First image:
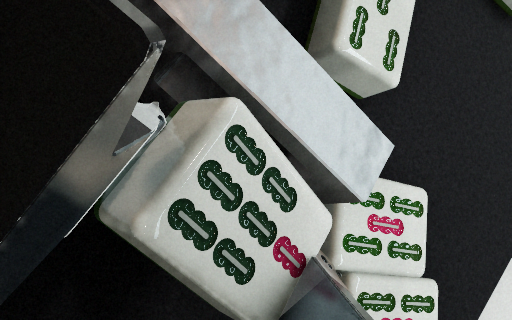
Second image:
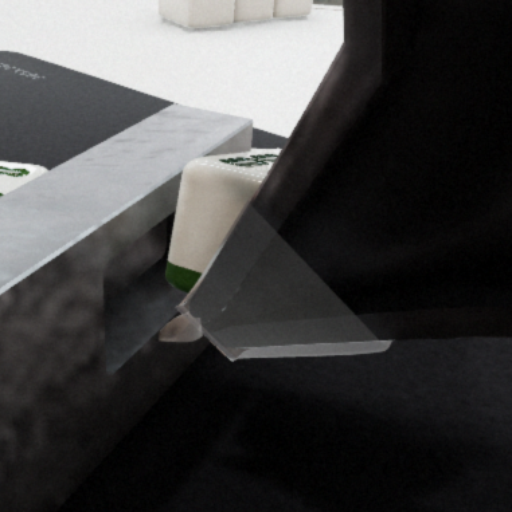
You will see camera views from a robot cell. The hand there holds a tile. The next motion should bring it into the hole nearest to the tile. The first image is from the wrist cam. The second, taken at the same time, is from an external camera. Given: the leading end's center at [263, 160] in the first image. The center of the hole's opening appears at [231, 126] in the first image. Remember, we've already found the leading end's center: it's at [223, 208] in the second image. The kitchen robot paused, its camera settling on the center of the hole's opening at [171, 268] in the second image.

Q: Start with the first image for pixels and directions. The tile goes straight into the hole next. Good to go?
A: No. Turn the tile 16 degrees counterclockwise, as seen from its tail end. Move the tile 11.4 mm left and 7.3 mm farther from the camera. Then push it straight in.
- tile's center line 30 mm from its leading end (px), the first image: [191, 266]
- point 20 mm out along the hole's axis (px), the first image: [187, 186]
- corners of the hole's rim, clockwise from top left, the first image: [180, 48], [316, 177], [269, 183], [151, 79]
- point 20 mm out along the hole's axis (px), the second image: [269, 297]
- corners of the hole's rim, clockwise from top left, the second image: [102, 265], [228, 170], [221, 270], [106, 380]
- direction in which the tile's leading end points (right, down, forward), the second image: [-0.87, -0.30, 0.39]
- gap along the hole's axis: 5.9 mm
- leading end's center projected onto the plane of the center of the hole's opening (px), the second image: [195, 201]
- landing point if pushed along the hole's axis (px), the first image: [275, 142]
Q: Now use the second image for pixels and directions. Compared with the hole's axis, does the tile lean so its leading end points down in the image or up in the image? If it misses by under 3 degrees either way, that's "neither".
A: neither
